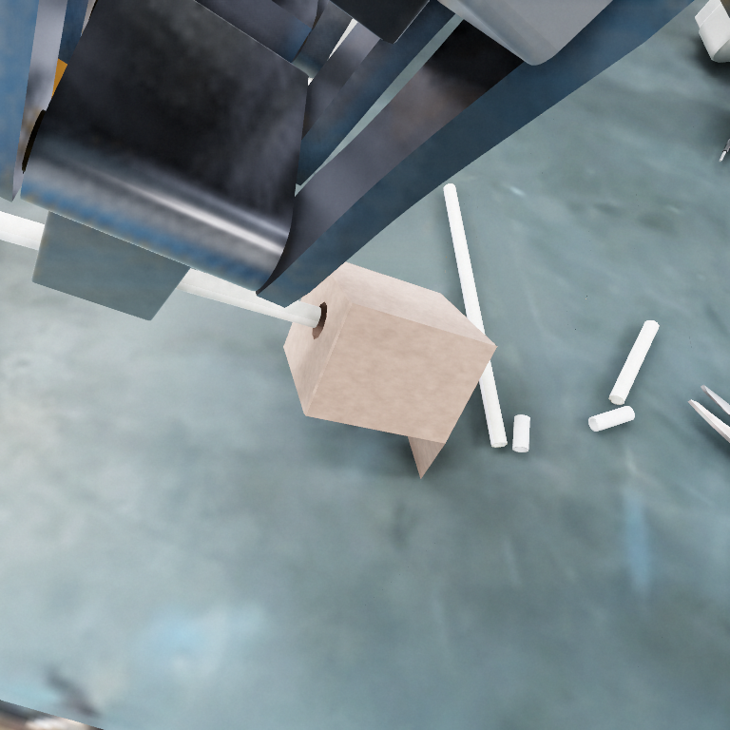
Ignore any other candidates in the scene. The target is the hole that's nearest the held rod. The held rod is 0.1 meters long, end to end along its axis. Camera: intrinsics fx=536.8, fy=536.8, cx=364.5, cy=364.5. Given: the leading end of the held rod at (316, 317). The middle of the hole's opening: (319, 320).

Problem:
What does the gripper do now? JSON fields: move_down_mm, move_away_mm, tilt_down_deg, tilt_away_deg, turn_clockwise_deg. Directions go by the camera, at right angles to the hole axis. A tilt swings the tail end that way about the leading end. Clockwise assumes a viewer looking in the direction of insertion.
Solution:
{"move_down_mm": 0.5, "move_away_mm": -0.1, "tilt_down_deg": 1, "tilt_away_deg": -1, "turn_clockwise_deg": 0}

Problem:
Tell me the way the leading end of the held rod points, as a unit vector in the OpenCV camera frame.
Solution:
[0.89, 0.24, 0.39]

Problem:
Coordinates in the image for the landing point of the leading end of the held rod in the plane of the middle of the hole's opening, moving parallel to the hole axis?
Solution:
(319, 318)

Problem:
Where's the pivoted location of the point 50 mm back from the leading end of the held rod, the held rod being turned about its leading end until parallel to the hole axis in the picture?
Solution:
(96, 256)
